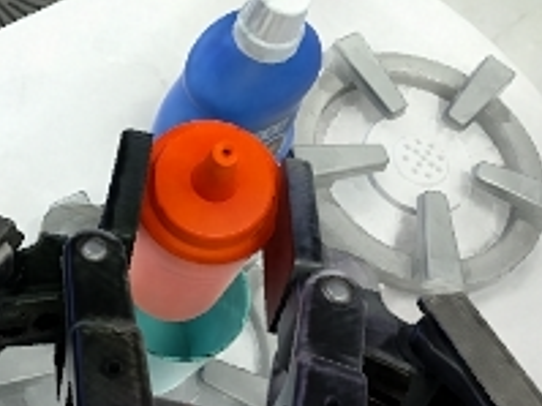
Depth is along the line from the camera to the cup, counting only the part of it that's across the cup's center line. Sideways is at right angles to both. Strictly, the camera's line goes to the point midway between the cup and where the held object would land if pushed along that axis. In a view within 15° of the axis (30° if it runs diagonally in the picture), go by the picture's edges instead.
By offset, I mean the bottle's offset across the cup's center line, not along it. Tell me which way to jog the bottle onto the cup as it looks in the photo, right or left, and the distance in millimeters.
Right, 5.1 millimeters

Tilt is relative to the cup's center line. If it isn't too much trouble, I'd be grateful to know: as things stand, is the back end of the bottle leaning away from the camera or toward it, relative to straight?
Toward

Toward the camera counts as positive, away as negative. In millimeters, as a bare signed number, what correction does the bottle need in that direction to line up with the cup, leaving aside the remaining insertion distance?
2.7
